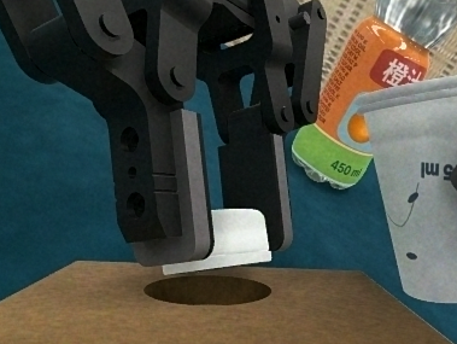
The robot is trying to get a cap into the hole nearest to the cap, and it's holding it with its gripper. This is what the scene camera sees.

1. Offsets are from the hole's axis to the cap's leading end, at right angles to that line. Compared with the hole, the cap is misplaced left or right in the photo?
Right
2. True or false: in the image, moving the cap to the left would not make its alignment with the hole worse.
True
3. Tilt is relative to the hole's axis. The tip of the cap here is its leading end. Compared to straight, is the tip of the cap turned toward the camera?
Yes
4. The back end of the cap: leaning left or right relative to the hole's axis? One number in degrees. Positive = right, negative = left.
-10
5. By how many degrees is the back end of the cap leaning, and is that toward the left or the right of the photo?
10°, toward the left.
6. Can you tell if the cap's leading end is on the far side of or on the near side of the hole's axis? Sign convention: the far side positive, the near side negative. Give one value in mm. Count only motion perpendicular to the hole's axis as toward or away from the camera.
1.4
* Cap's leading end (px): (219, 269)
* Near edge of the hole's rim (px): (208, 305)
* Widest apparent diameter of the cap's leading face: 109 px
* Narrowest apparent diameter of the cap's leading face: 2 px
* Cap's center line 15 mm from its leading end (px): (213, 219)
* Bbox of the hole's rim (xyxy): [143, 275, 271, 305]
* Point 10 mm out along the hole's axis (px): (212, 254)
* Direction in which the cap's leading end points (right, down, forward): [0.14, 0.99, -0.09]
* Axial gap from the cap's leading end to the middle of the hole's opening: 5.4 mm
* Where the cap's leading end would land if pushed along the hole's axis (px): (218, 287)
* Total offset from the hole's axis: 2.8 mm
